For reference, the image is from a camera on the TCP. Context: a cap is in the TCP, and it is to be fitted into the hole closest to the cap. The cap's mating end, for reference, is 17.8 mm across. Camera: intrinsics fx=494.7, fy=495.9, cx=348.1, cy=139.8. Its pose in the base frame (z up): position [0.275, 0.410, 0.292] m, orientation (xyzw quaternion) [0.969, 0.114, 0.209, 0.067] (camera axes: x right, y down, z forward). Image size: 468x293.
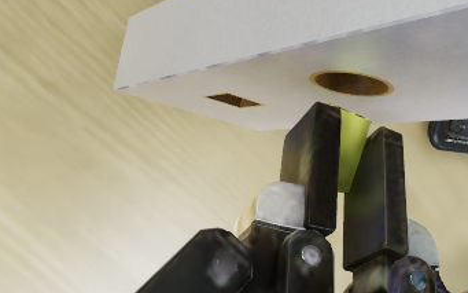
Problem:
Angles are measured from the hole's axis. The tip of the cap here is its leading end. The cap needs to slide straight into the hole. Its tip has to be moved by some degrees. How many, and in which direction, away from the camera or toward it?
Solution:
15 degrees, away from the camera.
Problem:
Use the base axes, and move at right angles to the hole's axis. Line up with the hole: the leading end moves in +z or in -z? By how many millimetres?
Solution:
+z, 4 mm
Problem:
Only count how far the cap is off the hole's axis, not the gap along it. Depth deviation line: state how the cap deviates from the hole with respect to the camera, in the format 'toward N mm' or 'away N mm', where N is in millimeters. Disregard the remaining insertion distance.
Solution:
away 4 mm
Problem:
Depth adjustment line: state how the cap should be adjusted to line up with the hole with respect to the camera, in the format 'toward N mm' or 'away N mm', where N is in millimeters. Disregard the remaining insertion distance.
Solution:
toward 4 mm
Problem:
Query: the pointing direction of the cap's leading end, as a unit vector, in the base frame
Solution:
[0.11, 0.99, 0.07]
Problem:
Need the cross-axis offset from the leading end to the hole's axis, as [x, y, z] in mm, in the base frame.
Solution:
[-2.1, 1.0, 3.6]
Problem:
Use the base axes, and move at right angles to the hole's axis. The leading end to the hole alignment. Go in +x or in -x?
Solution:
-x
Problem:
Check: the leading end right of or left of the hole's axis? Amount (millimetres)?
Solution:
0 mm
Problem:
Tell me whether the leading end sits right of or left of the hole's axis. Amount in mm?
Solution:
0 mm
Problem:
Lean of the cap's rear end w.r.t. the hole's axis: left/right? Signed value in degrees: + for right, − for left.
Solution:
-14
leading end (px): (349, 111)
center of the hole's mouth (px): (351, 84)
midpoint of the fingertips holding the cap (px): (343, 133)
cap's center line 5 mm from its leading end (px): (342, 127)
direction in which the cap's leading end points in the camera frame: [0.37, -0.92, -0.10]
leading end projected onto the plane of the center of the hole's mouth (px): (352, 88)
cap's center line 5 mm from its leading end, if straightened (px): (346, 128)
